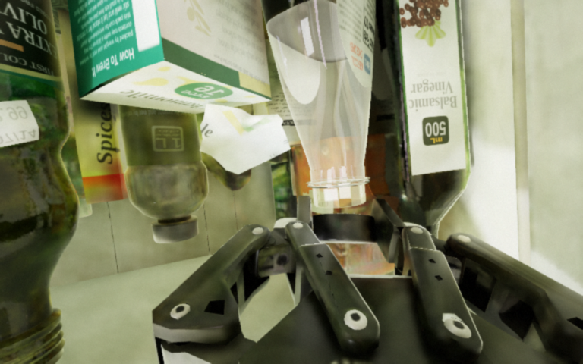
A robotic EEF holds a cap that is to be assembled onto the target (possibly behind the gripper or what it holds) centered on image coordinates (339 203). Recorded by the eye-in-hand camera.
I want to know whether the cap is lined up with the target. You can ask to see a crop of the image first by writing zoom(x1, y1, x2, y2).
zoom(290, 180, 390, 280)
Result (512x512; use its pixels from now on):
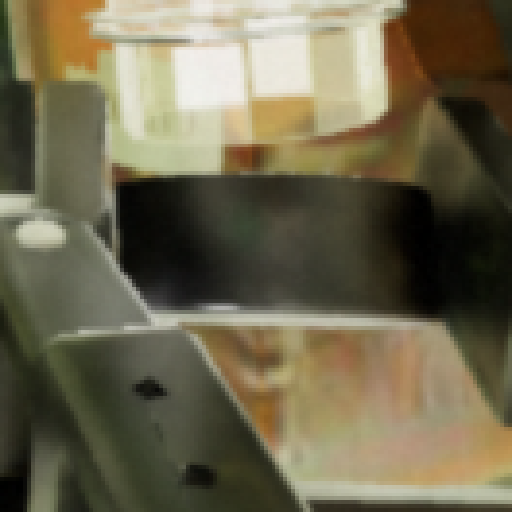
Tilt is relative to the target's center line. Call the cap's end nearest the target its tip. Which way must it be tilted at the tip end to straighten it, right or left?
left
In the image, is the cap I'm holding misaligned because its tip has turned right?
Yes
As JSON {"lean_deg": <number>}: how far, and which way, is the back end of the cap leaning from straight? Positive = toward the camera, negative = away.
{"lean_deg": 20}
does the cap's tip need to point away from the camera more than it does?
no
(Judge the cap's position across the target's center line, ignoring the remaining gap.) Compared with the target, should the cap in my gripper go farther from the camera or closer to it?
It should go farther from the camera.
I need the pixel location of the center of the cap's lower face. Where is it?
[264, 191]
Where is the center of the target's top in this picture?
[252, 119]
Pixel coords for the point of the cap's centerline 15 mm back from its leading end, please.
[267, 319]
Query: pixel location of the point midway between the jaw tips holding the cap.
[253, 159]
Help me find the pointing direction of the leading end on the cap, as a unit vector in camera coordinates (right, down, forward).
[0.02, -0.97, 0.25]
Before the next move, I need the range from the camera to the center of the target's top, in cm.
17.5 cm
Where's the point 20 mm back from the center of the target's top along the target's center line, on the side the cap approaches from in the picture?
[265, 272]
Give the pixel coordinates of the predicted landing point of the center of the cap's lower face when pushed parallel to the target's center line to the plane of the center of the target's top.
[260, 135]
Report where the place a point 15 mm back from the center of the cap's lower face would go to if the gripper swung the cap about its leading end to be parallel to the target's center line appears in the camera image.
[274, 313]
